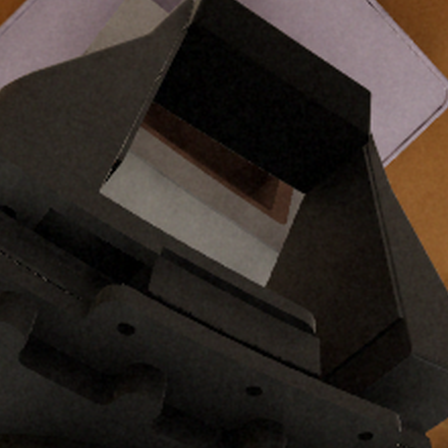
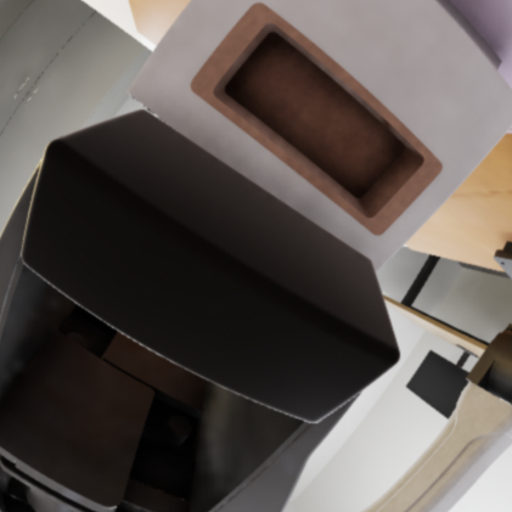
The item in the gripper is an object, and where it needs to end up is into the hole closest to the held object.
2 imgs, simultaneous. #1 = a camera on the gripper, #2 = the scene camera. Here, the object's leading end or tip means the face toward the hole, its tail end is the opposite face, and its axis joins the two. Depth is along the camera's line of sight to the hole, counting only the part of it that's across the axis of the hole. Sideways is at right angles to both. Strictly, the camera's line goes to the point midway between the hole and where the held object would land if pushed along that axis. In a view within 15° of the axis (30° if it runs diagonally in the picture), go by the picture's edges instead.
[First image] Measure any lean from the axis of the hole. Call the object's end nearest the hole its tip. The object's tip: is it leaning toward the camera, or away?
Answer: away
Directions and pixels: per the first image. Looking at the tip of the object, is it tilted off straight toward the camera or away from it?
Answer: Away
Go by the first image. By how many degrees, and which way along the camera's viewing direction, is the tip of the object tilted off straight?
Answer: 3° away from the camera
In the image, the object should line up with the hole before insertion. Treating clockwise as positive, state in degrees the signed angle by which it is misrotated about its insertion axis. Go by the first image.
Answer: -4°
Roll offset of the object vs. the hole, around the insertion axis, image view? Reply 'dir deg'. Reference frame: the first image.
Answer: ccw 4
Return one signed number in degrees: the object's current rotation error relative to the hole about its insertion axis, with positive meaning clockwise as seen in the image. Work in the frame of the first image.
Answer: -4
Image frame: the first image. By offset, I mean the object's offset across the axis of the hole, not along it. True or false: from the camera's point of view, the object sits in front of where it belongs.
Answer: True
